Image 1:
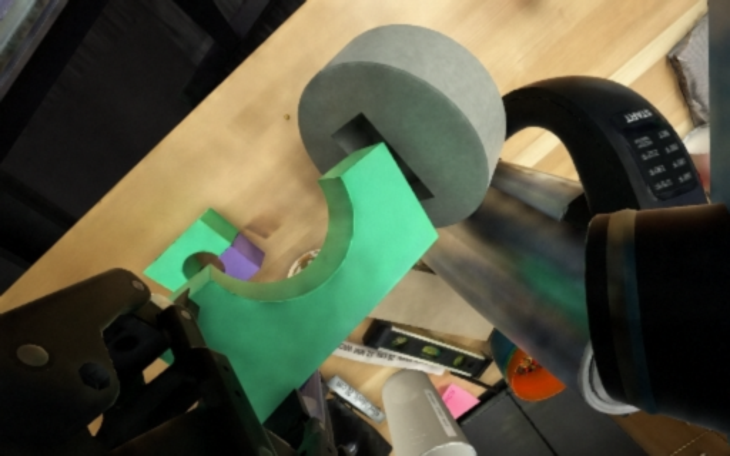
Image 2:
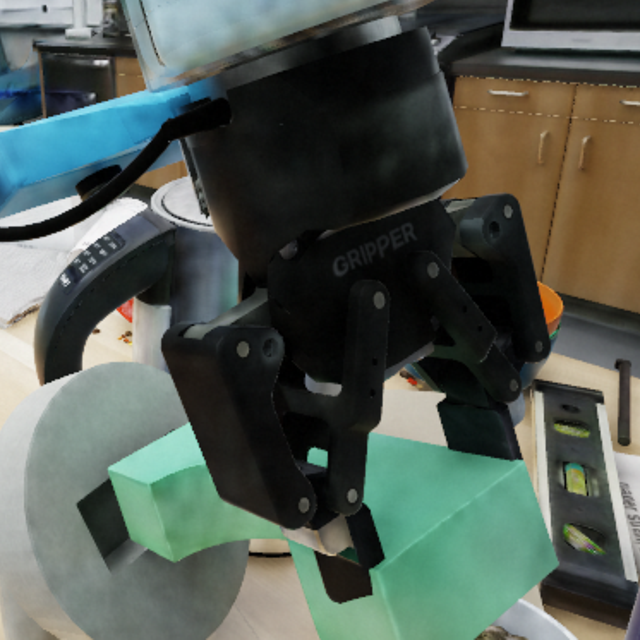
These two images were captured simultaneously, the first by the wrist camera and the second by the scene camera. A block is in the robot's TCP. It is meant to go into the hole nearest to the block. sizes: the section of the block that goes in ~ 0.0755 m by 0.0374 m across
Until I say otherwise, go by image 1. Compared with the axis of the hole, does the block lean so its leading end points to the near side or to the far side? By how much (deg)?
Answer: 6 degrees to the near side

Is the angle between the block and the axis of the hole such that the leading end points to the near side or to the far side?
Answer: Near side

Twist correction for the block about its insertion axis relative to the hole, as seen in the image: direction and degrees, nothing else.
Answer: counterclockwise 3°

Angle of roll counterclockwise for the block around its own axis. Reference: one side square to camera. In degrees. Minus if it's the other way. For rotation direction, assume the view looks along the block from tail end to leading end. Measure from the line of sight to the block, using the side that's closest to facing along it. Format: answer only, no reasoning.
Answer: -22

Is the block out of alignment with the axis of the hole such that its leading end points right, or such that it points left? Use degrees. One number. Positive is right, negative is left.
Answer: 15

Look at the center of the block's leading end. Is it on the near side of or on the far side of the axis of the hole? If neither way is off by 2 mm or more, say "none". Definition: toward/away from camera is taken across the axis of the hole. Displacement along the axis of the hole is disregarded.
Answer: Far side

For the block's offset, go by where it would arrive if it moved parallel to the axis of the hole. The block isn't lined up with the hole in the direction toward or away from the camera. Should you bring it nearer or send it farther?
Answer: Nearer
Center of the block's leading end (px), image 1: [396, 193]
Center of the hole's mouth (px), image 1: [382, 166]
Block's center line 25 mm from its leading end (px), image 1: [372, 215]
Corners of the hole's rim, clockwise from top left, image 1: [330, 135], [361, 111], [435, 197], [398, 206]
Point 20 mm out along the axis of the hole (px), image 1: [369, 186]
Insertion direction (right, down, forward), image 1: [0.46, -0.77, 0.44]
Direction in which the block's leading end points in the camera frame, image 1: [0.69, -0.64, 0.34]
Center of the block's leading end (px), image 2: [176, 469]
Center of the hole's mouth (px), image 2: [145, 498]
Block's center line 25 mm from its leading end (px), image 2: [209, 480]
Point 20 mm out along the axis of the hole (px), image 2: [171, 496]
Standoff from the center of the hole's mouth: 11.4 mm
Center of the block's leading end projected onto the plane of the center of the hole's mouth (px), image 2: [162, 471]
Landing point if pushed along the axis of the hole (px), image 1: [403, 181]

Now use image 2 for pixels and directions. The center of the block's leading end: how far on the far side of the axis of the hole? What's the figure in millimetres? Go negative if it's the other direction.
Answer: 13.7

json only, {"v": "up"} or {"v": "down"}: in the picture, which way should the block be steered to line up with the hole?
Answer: {"v": "down"}
